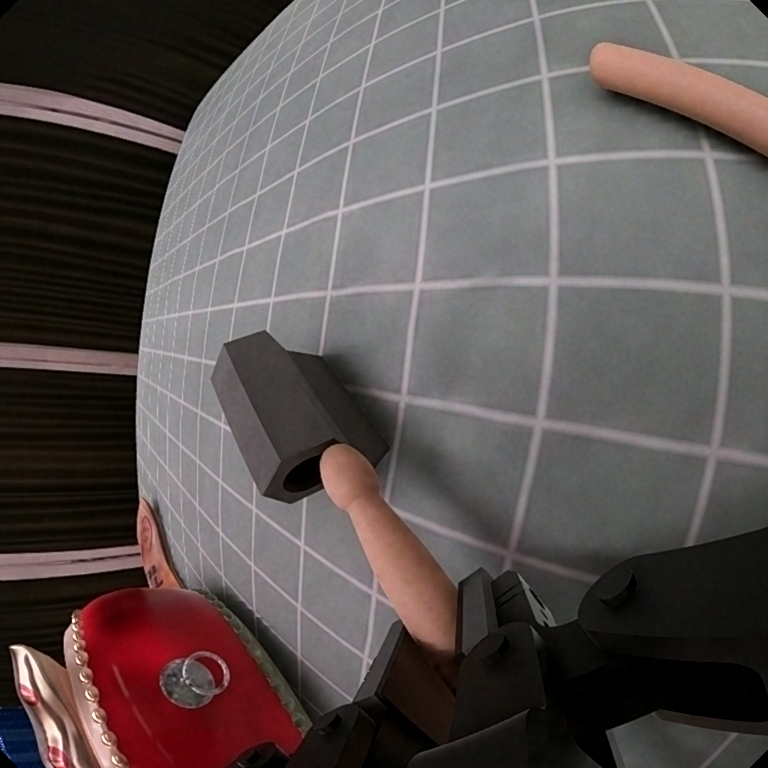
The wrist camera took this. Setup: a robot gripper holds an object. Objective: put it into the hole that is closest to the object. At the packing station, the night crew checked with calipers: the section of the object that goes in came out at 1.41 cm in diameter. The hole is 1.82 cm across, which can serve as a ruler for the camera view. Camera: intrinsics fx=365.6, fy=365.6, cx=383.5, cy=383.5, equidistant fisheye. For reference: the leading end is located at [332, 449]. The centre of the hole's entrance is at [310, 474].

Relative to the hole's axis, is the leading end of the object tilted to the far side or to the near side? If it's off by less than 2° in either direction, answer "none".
none
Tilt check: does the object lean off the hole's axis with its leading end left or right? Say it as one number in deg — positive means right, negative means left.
+3
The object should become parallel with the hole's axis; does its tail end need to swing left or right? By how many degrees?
3° right
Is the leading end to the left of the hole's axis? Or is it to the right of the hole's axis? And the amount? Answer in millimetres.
9.2 mm right
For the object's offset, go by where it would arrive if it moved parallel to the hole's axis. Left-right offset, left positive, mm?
-9.2 mm
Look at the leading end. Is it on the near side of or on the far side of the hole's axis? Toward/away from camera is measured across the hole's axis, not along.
Near side
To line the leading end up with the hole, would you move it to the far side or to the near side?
Far side
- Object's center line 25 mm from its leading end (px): [377, 524]
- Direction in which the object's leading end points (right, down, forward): [-0.51, -0.68, 0.53]
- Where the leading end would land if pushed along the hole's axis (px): [330, 446]
